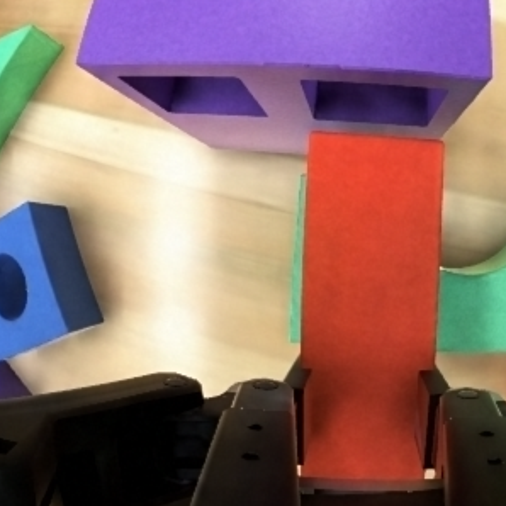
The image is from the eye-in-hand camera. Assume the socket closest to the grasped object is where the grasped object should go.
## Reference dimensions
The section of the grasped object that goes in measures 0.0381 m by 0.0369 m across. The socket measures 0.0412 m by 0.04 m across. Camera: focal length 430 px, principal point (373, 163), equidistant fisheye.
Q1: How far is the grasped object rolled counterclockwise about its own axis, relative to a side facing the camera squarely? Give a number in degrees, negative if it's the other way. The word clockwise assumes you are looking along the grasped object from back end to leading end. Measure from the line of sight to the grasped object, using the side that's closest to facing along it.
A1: -7

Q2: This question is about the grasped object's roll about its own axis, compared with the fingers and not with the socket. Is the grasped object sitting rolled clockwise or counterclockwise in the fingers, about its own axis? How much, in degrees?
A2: clockwise, 6 degrees

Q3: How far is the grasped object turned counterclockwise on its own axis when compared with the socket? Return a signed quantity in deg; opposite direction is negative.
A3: -6

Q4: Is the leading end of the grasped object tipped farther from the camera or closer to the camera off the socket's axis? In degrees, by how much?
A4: closer, 1 degree

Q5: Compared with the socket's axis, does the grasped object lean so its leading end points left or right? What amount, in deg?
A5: left, 1 degree

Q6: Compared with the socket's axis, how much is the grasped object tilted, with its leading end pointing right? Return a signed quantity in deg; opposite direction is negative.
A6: -1

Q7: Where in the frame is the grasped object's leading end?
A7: (369, 146)

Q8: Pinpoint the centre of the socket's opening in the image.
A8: (371, 106)

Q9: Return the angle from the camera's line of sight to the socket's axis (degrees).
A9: 73 degrees

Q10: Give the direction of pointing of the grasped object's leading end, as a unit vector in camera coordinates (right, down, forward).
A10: [0.05, -0.99, 0.14]

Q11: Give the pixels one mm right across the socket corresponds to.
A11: 3.3

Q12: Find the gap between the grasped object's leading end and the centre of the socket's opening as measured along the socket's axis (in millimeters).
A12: 11.8 mm

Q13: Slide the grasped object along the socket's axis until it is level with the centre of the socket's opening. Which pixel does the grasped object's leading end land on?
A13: (371, 109)
